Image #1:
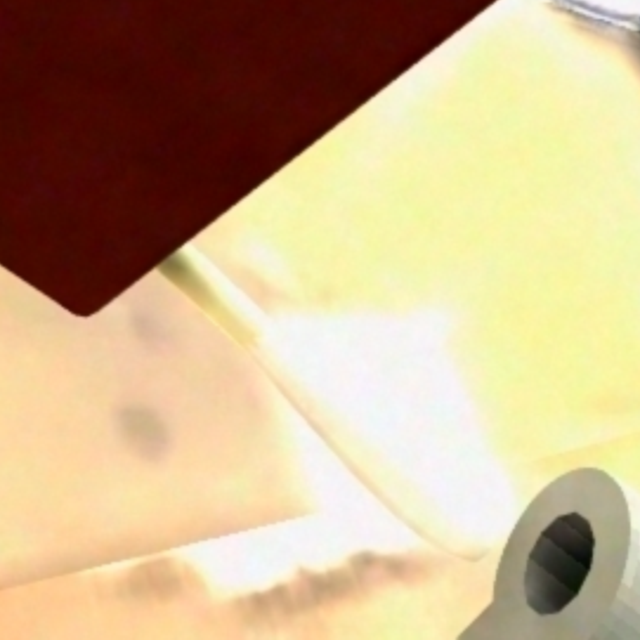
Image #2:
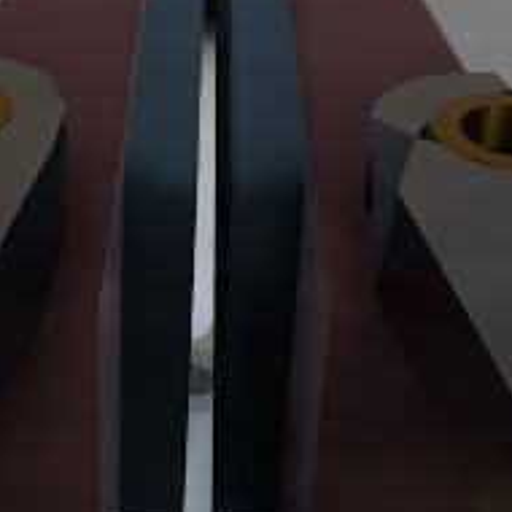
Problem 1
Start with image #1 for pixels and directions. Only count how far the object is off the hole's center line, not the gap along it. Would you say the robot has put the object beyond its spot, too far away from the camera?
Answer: Yes
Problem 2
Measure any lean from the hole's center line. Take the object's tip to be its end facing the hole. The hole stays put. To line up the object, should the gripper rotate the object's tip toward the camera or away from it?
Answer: Rotate the tip 15° toward the camera.
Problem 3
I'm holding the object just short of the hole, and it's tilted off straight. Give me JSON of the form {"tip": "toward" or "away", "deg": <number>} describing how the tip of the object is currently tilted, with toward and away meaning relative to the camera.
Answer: {"tip": "away", "deg": 15}
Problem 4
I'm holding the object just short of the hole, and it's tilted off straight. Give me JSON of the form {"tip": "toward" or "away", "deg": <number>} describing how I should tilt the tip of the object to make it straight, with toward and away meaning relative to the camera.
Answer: {"tip": "toward", "deg": 15}
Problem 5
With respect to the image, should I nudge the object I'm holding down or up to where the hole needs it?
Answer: up
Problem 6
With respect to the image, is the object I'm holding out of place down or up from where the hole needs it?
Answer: down
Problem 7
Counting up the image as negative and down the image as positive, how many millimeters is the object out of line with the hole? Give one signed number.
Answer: +1.9 mm
